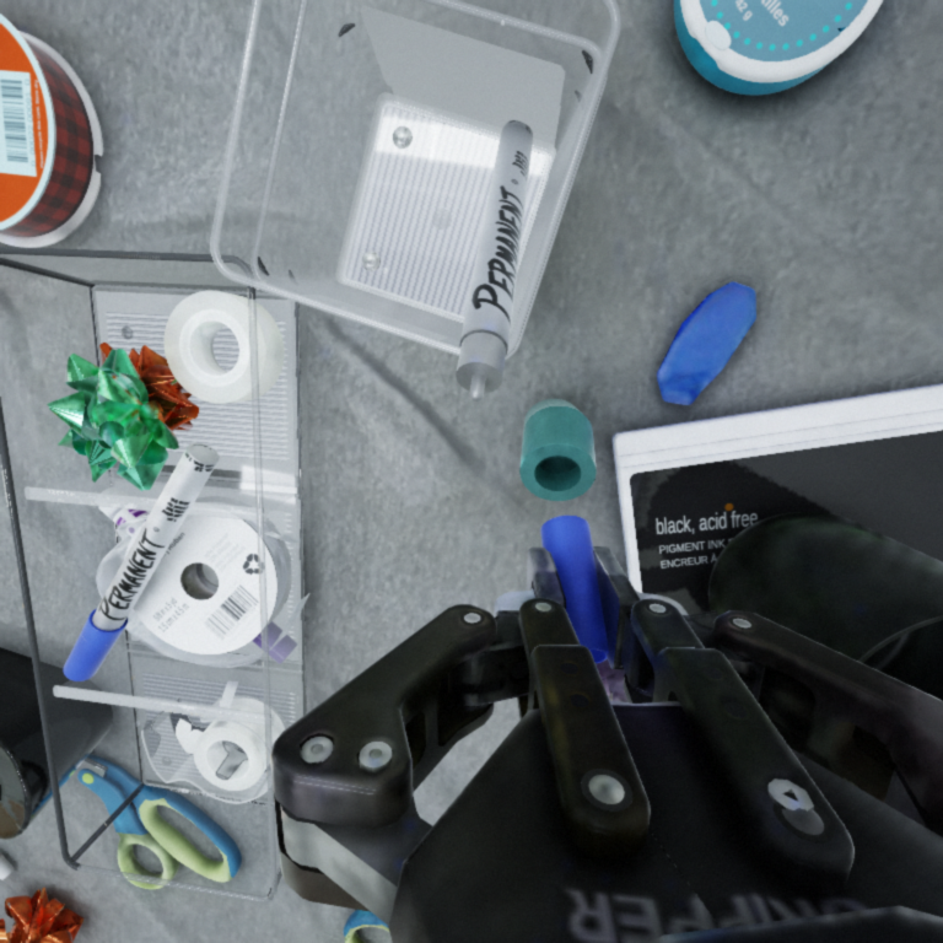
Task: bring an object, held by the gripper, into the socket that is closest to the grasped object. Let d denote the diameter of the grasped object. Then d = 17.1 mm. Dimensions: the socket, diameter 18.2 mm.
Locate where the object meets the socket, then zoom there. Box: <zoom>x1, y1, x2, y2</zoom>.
<zoom>400, 420, 680, 700</zoom>
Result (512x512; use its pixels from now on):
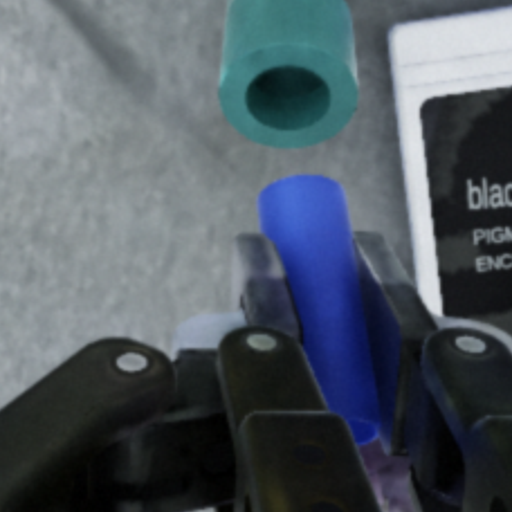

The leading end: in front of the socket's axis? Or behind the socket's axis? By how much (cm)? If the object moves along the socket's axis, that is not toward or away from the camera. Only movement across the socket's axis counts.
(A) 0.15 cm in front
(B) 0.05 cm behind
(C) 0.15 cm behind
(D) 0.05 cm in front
C

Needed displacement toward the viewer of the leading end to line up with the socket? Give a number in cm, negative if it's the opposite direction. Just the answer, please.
0.15

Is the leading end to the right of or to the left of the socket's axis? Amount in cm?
0.25 cm right

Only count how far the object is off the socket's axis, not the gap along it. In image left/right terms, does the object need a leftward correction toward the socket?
Yes

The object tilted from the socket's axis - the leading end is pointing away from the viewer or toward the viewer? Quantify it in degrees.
11° toward

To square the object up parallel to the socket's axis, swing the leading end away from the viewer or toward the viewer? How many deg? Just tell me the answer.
11° away

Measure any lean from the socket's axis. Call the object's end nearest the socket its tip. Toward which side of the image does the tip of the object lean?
Left

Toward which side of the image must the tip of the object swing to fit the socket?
Right

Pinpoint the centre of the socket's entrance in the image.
[287, 99]

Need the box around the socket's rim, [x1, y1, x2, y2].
[245, 65, 330, 130]

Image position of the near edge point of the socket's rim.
[287, 65]

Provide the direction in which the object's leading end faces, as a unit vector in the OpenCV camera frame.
[-0.01, -0.77, 0.63]

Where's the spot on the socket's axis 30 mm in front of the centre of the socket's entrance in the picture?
[287, 200]

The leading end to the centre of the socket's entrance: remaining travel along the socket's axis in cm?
2.81 cm

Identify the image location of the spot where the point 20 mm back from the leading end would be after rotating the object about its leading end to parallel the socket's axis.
[301, 281]

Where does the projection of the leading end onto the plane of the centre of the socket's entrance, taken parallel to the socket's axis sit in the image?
[299, 104]
